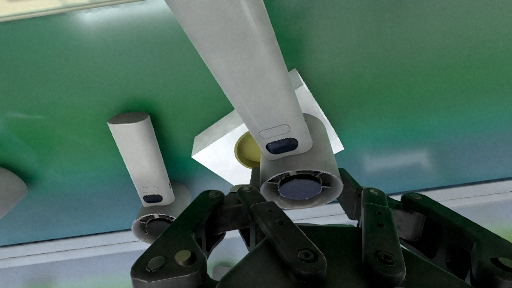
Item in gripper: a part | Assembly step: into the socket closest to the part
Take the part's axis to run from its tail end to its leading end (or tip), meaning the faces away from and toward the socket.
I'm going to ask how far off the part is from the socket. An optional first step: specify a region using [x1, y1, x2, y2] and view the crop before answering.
[210, 40, 410, 240]
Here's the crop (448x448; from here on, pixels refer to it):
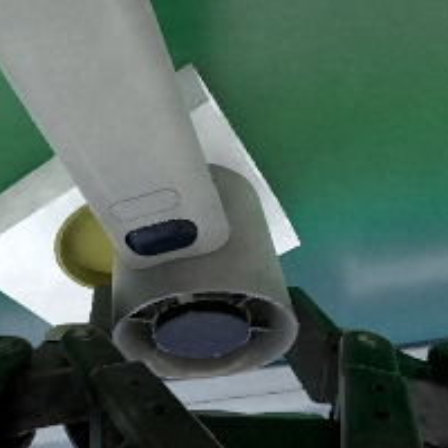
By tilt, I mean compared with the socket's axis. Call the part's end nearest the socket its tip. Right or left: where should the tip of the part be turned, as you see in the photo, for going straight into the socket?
left
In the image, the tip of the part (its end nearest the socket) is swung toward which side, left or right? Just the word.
right
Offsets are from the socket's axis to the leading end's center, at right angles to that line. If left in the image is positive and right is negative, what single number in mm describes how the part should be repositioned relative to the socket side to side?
+26.9 mm
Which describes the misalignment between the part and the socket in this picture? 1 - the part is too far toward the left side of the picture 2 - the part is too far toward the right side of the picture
2
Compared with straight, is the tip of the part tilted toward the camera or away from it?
The tip is tilted 4° toward the camera.
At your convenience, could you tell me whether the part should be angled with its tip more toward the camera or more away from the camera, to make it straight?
Away
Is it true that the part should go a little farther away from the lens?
Yes
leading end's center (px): (186, 215)
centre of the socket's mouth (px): (125, 247)
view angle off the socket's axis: 46 deg
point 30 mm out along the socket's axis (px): (135, 302)
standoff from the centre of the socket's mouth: 8.9 mm
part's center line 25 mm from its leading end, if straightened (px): (201, 262)
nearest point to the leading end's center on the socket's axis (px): (128, 262)
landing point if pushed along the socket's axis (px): (181, 200)
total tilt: 8 deg
